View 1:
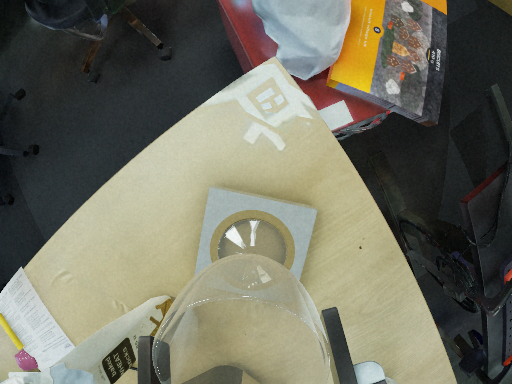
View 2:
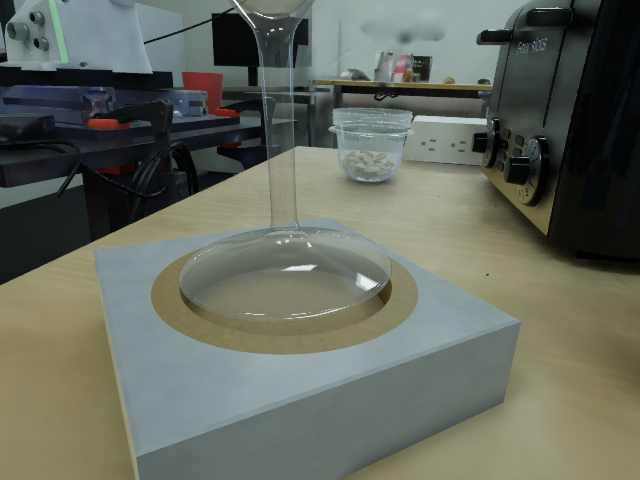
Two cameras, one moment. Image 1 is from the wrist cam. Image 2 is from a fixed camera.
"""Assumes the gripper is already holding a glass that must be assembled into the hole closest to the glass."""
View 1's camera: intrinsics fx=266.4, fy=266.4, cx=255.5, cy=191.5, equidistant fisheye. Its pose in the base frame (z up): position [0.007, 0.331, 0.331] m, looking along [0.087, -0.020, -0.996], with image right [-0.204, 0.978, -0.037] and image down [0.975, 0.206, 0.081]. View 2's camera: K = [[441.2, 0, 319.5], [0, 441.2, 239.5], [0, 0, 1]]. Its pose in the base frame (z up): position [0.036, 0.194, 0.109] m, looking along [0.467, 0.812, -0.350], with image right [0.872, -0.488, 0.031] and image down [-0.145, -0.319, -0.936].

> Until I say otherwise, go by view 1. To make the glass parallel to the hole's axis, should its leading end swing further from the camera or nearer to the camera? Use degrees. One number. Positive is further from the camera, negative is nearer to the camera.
-3
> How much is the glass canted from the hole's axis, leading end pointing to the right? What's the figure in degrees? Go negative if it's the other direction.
-1
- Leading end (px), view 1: (251, 253)
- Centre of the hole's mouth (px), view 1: (252, 252)
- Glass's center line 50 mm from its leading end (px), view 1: (250, 266)
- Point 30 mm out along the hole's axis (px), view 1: (250, 260)
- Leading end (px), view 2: (287, 267)
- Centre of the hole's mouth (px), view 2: (287, 278)
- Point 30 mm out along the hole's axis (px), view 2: (288, 204)
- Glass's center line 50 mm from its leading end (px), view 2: (279, 135)
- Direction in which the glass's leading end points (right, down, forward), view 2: [0.02, 0.93, 0.36]
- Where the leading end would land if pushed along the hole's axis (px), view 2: (286, 278)
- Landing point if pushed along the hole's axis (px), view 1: (252, 252)
